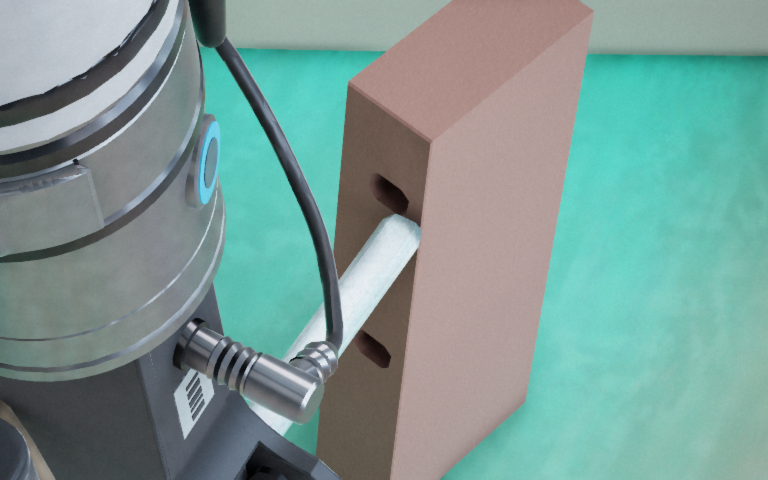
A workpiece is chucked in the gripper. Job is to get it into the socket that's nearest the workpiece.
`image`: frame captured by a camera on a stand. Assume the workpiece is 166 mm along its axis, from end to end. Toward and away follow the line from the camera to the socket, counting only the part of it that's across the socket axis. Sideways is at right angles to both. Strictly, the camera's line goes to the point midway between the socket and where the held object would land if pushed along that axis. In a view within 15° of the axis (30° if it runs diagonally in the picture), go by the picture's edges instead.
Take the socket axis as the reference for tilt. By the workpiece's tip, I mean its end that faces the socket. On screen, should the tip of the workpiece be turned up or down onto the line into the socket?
down
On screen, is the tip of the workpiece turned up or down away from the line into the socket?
up
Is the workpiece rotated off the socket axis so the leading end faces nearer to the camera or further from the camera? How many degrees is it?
Further, 4°
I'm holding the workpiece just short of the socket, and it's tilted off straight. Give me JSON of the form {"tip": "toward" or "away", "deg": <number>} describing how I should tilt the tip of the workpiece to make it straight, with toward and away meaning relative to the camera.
{"tip": "toward", "deg": 4}
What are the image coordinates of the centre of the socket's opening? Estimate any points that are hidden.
[388, 194]
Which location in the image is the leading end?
[405, 227]
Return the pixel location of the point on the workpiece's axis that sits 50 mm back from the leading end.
[293, 381]
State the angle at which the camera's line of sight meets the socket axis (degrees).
59°
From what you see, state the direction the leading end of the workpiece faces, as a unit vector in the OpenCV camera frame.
[0.49, -0.68, 0.55]
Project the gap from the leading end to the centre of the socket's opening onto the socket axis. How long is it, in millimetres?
1 mm
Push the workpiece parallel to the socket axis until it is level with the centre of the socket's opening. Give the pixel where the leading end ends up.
[409, 223]
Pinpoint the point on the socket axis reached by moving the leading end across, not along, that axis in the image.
[384, 198]
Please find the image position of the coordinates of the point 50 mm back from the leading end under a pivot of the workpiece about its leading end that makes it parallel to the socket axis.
[255, 351]
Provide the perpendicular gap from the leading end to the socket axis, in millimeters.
8 mm
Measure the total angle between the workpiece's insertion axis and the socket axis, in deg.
13°
